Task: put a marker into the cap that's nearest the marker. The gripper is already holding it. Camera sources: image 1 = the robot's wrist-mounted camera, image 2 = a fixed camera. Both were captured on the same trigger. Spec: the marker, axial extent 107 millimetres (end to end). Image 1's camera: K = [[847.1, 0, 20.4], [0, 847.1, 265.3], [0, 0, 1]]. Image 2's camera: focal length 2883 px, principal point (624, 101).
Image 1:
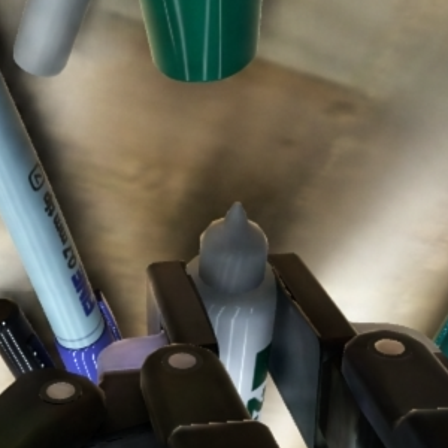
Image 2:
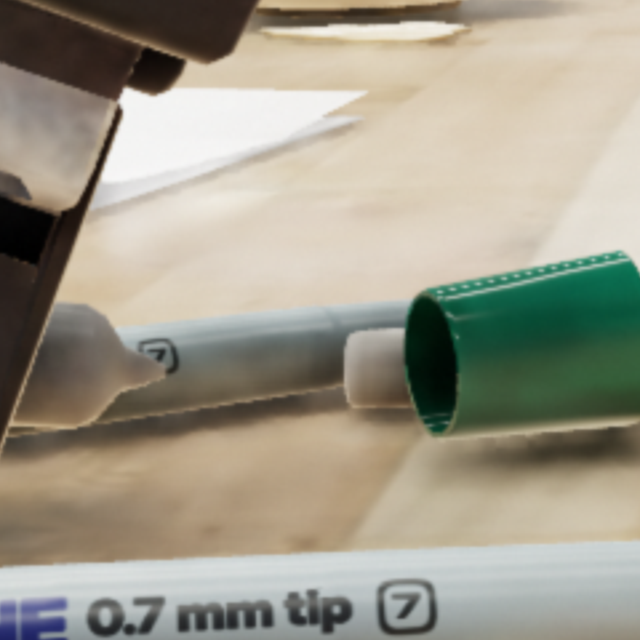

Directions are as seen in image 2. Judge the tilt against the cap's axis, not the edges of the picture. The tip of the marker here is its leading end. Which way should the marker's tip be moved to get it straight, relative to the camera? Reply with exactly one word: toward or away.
away
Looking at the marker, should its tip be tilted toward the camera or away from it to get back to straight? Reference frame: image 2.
away
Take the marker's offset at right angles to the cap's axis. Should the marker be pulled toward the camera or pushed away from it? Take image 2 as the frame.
pushed
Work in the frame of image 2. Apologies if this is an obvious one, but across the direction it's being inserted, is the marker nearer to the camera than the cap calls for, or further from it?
nearer
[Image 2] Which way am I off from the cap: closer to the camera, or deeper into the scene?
Closer to the camera.
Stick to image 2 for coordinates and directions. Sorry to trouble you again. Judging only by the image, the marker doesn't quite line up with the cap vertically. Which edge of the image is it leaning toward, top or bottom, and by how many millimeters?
Top, 2.1 mm
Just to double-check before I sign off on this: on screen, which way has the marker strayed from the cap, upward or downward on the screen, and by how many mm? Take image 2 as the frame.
Upward, 2.1 mm
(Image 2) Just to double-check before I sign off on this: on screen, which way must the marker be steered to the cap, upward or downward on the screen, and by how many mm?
Downward, 2.1 mm
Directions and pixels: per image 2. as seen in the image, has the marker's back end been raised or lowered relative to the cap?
it's been raised.
